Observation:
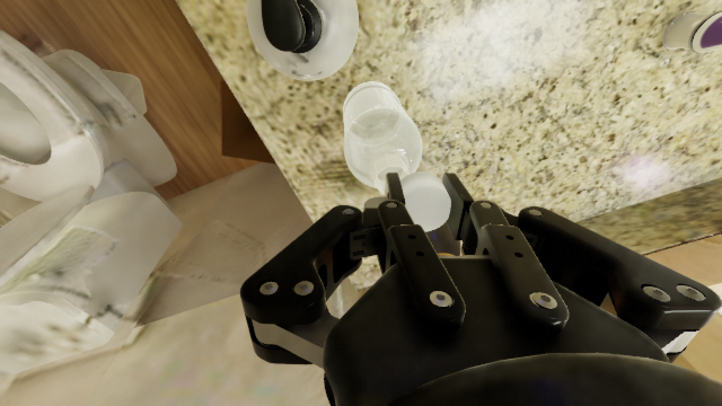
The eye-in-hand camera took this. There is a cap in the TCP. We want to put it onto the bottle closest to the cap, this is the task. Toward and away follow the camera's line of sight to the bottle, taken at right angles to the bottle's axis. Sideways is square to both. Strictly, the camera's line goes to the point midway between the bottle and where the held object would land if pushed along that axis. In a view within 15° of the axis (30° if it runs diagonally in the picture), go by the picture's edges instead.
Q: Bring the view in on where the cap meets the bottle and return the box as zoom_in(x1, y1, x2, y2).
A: zoom_in(350, 110, 500, 260)
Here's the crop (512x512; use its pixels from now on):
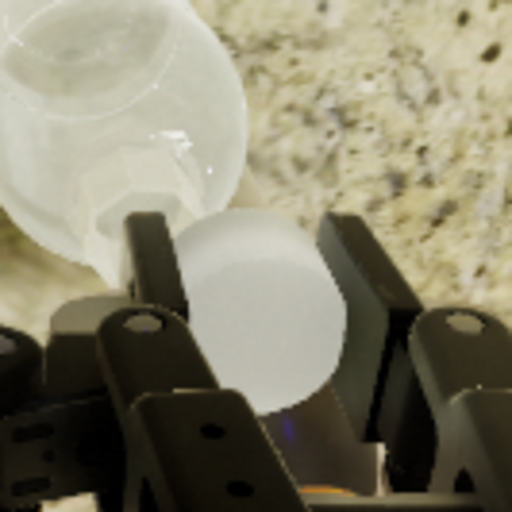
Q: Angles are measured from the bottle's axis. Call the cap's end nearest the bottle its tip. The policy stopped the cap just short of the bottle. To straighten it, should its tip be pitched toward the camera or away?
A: Its tip should be pitched toward the camera.
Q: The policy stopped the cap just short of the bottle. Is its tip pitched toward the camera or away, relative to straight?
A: Its tip is pitched away from the camera.
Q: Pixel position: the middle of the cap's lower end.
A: [236, 286]
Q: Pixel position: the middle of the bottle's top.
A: [145, 239]
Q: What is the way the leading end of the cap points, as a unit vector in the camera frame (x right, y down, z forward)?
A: [0.00, -0.48, 0.88]
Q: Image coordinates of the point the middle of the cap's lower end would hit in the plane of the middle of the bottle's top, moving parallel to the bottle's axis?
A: [213, 232]
